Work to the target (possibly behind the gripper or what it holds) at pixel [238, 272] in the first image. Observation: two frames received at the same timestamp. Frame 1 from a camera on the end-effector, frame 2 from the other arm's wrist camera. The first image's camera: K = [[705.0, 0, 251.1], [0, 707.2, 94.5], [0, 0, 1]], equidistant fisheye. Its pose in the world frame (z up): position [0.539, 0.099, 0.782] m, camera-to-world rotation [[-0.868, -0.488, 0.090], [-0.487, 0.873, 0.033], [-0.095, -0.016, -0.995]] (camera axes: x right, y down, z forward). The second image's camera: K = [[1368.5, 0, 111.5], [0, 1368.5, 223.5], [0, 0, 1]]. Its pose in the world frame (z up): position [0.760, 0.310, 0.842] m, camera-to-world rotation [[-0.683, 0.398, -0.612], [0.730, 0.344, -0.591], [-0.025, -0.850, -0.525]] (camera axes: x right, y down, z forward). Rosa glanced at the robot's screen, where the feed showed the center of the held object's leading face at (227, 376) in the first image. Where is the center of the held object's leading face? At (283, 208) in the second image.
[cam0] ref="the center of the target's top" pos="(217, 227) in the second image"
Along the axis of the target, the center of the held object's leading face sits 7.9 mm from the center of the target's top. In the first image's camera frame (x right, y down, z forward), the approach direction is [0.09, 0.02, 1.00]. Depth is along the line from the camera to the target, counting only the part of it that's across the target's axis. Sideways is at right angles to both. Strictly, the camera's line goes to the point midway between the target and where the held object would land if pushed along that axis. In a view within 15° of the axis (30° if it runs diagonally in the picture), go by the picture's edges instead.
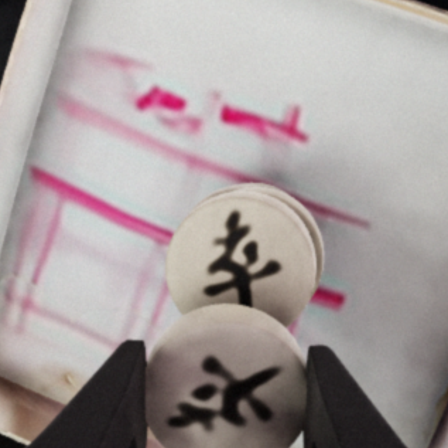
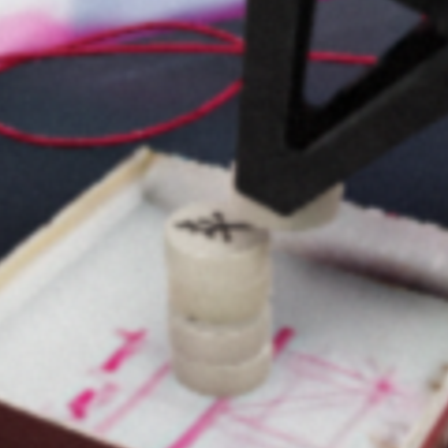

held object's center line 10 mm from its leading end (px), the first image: (225, 400)
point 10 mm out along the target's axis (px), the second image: (217, 192)
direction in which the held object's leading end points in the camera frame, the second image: [-0.01, 0.90, 0.43]
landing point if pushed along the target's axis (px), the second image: (282, 236)
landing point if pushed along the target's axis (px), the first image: (232, 360)

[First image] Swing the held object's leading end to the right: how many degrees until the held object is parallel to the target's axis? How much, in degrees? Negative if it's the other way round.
+6

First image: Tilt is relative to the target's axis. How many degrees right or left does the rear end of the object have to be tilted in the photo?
6° left.

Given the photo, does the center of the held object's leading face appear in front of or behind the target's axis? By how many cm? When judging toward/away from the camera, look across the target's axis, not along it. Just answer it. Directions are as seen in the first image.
behind, 1.55 cm

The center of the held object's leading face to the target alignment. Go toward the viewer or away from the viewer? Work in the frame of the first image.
toward
